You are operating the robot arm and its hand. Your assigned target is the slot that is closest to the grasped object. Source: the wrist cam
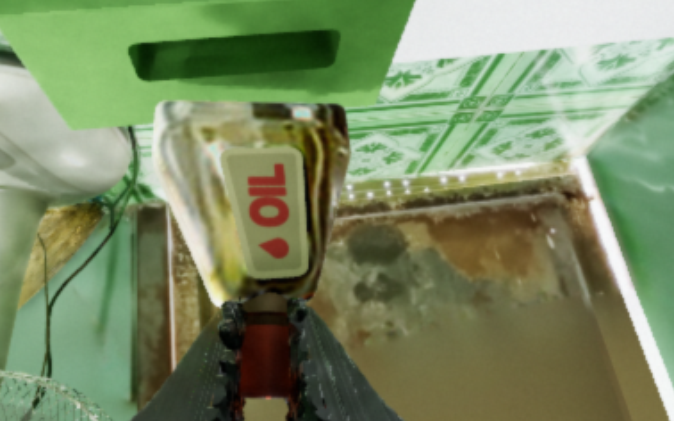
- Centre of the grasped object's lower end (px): (251, 110)
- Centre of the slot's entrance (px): (236, 56)
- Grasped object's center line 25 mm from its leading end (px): (259, 214)
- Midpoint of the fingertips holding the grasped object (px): (265, 329)
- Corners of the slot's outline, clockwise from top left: (124, 43), (342, 28), (333, 67), (139, 82)
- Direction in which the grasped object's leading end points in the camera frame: [-0.09, -0.91, 0.41]
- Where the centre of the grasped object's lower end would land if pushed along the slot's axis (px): (246, 70)
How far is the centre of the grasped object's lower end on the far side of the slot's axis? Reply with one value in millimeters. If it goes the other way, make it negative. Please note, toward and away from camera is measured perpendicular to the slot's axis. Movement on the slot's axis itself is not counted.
6
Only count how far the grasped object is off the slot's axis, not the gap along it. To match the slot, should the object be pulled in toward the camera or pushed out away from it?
Pulled in
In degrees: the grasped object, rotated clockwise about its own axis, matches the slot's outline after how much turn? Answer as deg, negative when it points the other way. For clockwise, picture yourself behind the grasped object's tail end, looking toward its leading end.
-9
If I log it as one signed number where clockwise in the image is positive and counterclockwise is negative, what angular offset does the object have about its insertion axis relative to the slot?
9°
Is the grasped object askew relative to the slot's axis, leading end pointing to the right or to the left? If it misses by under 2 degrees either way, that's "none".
none
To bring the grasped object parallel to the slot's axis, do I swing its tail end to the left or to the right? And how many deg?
1 degree right
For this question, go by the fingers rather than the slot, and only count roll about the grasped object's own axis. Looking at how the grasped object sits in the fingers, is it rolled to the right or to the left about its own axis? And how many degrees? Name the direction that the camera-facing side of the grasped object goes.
9 degrees right
